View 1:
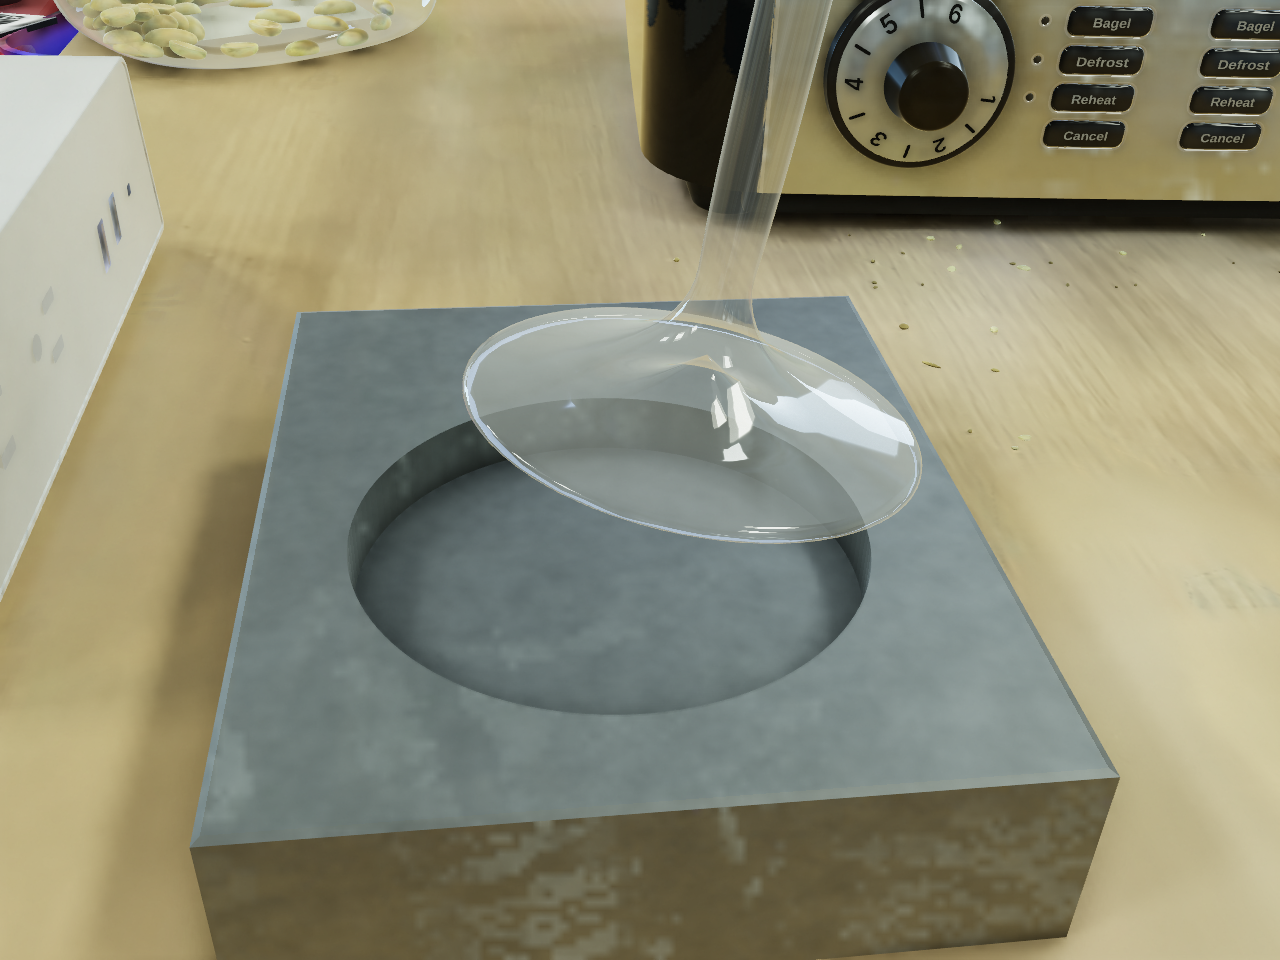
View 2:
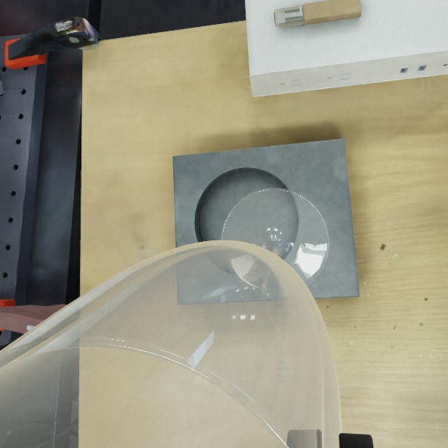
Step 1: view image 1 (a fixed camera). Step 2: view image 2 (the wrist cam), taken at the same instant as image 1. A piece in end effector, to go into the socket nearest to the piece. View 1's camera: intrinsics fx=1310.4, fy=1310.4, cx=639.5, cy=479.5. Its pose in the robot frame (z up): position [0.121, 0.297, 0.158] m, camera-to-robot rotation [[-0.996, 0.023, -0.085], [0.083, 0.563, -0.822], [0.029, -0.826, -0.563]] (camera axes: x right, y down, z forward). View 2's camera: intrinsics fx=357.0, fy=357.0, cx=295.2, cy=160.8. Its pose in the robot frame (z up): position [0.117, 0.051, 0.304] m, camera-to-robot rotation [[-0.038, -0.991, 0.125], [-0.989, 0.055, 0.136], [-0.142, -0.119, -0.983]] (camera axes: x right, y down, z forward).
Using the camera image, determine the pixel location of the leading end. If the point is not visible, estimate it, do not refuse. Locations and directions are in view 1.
[693, 415]
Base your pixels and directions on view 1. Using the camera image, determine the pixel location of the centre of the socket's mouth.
[610, 530]
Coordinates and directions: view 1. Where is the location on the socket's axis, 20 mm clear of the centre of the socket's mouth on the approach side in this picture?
[612, 424]
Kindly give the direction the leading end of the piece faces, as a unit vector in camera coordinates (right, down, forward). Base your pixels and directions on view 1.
[-0.18, 0.85, 0.50]
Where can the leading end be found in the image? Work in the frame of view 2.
[274, 241]
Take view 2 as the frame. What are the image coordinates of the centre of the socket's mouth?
[245, 220]
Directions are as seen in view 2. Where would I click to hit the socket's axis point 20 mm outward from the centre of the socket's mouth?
[237, 222]
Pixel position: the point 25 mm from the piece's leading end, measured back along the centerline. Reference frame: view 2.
[269, 251]
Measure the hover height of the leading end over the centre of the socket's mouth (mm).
6.5
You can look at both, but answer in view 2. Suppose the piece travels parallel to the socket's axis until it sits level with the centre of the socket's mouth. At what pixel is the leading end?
[276, 240]
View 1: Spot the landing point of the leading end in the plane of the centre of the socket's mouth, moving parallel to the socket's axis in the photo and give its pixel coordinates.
[691, 447]
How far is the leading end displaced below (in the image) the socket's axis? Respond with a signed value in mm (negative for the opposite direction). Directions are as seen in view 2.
14.8
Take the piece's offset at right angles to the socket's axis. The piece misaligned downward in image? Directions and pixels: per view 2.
Yes
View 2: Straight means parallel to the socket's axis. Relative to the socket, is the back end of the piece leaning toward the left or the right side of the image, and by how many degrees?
Toward the right side, 3 degrees
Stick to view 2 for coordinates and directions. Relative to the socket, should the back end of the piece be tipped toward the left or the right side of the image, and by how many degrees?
Toward the left side, 3 degrees
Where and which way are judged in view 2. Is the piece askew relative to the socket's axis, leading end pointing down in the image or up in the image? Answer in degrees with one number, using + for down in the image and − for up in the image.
-9
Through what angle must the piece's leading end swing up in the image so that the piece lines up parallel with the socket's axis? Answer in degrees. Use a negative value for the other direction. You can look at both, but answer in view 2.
-9
